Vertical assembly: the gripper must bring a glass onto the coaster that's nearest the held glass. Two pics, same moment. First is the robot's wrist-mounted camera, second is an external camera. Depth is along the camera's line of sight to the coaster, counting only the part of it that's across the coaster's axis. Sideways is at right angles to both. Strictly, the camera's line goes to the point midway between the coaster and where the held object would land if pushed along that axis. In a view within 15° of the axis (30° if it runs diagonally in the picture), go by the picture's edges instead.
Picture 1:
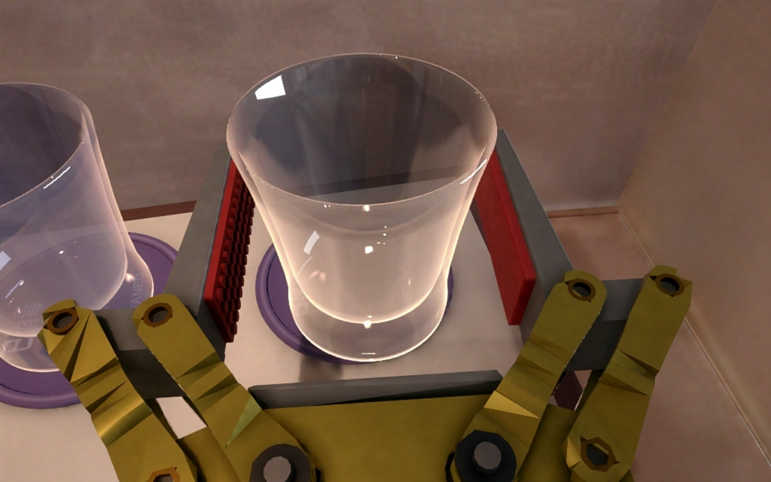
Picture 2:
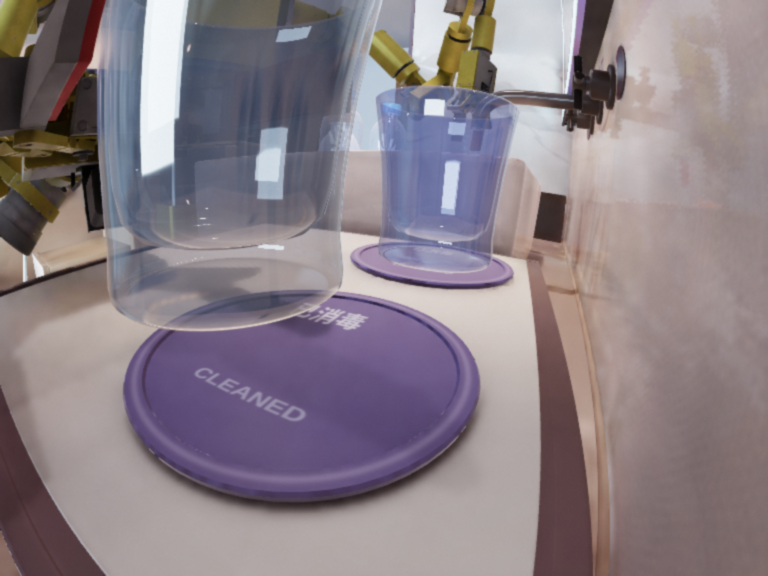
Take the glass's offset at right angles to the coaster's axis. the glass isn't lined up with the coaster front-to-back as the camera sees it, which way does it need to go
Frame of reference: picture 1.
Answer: back, away from the camera
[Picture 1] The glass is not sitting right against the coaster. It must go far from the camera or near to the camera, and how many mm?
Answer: Far from the camera, by 21.6 mm.
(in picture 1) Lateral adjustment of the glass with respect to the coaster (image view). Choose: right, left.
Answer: Left
